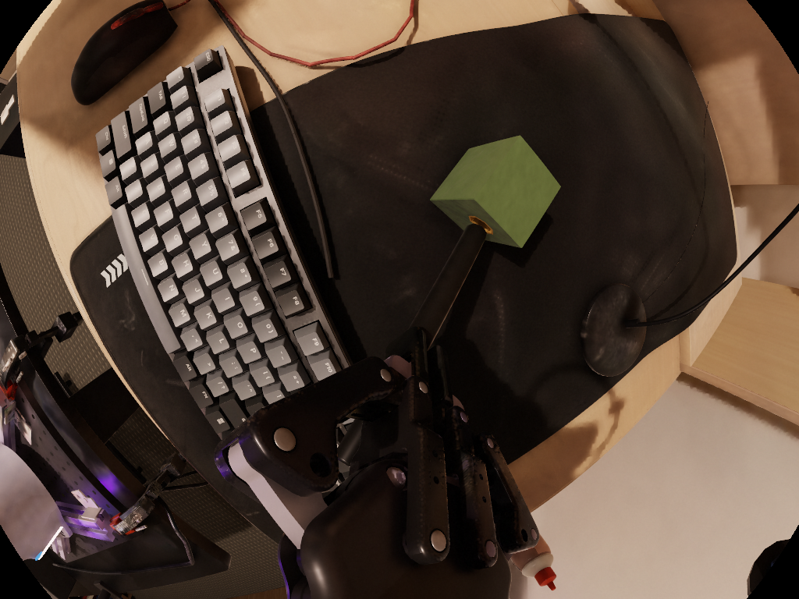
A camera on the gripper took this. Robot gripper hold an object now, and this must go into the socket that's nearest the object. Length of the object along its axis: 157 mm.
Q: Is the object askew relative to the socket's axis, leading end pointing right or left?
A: left
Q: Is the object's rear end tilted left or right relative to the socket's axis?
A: right
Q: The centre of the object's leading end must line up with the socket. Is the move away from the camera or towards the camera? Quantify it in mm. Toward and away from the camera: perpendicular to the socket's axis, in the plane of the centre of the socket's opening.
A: Can't tell exactly from this view: probably between 9.0 mm towards and 1.0 mm away. A closer look or another angle would help.
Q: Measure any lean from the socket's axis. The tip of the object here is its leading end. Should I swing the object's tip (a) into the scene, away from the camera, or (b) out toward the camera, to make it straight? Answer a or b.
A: b
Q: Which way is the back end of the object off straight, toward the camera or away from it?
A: Toward the camera, by 26°.
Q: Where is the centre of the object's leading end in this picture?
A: [477, 230]
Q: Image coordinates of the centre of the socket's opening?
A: [480, 225]
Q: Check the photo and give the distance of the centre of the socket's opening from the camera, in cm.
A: 20.7 cm
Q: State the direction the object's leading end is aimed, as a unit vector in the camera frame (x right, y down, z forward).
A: [0.48, -0.78, 0.39]
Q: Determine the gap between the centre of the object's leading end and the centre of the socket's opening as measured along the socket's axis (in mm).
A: 3.7
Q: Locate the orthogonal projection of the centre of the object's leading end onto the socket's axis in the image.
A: [477, 229]
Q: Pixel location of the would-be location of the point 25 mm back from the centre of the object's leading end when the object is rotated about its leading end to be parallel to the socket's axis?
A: [455, 261]
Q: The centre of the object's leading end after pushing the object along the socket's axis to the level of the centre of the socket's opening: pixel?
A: [480, 226]
